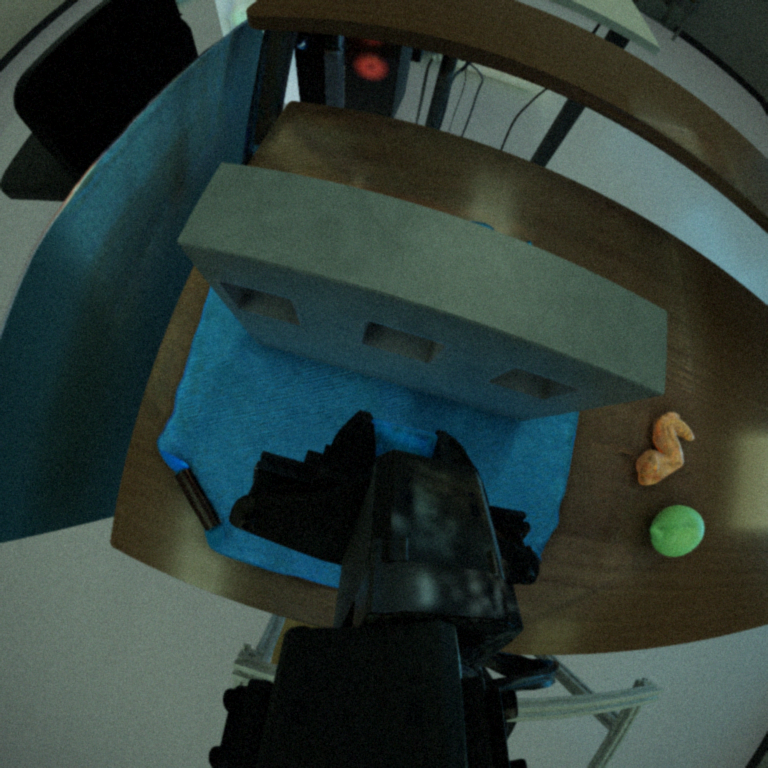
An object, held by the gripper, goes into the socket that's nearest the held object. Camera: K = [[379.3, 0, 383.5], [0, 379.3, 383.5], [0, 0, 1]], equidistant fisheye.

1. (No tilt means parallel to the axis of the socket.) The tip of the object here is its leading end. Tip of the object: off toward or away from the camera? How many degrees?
Toward, 5.9°
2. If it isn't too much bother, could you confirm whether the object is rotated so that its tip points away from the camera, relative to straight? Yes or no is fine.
No
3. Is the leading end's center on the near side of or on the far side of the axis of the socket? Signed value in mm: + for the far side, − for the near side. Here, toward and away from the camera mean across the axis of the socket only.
5.7
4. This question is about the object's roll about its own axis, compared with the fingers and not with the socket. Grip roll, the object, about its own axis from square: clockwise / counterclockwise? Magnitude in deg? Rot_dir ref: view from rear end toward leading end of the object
clockwise, 1.1 degrees
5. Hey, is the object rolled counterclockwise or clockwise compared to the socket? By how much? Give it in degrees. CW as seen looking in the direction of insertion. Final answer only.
clockwise, 3.1 degrees
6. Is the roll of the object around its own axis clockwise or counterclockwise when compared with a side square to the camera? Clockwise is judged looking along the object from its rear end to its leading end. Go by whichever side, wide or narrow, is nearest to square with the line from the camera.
clockwise
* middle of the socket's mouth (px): [400, 344]
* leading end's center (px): [400, 424]
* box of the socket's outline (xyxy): [361, 320, 446, 363]
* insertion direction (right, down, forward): [0.27, -0.95, 0.18]
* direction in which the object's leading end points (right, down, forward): [0.26, -0.96, 0.08]
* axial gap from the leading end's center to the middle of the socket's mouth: 33.1 mm
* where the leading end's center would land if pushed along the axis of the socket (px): [419, 353]
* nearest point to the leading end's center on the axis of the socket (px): [379, 417]
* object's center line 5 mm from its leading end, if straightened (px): [397, 435]
